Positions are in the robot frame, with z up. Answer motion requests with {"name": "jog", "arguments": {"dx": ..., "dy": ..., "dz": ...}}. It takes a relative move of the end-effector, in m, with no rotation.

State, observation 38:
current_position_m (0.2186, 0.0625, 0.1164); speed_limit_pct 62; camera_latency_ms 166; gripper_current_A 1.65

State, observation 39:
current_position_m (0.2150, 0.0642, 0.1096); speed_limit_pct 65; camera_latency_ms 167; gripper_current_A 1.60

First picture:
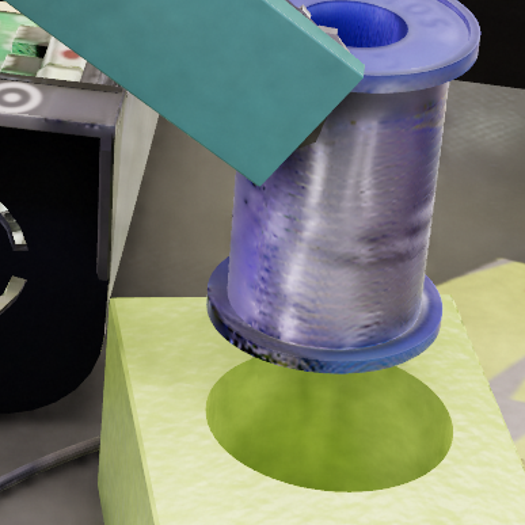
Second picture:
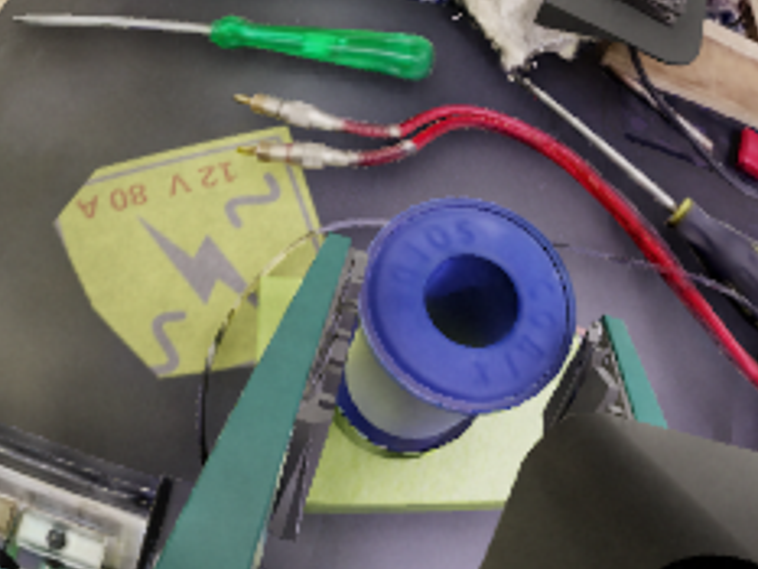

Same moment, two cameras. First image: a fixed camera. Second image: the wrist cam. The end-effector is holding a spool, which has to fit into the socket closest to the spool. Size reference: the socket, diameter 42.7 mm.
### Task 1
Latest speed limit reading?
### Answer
65%
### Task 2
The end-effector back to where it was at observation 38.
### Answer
{"name": "jog", "arguments": {"dx": 0.0036, "dy": -0.0017, "dz": 0.0068}}
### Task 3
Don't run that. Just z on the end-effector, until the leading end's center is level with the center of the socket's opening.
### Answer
{"name": "jog", "arguments": {"dx": 0.0000, "dy": 0.0000, "dz": -0.0208}}
